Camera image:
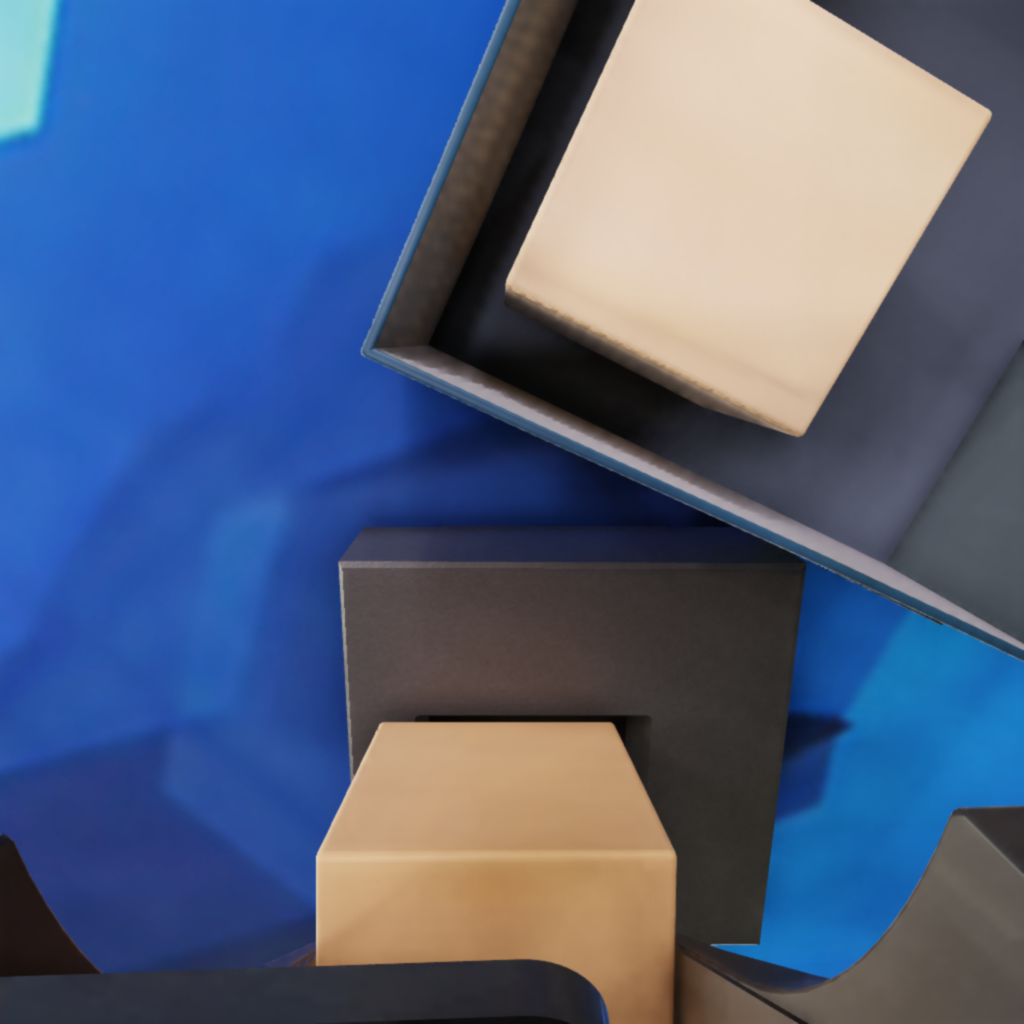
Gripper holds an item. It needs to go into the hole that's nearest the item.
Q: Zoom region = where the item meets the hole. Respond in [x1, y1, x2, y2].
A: [220, 474, 770, 1024]
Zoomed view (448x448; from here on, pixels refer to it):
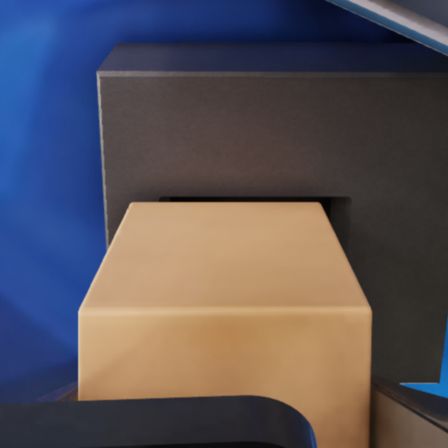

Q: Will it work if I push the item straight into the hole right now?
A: No. Tilt the item's back end 11° away from the camera, pivoting on its leading end. Shift the item 9.3 mm right and 3.8 mm away from the camera. Then guide it straight in.
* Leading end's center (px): (225, 296)
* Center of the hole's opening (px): (253, 281)
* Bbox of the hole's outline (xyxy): [158, 196, 351, 359]
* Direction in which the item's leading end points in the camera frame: [-0.02, -0.05, 1.00]
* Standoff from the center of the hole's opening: 11.0 mm
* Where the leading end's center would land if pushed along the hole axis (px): (225, 272)
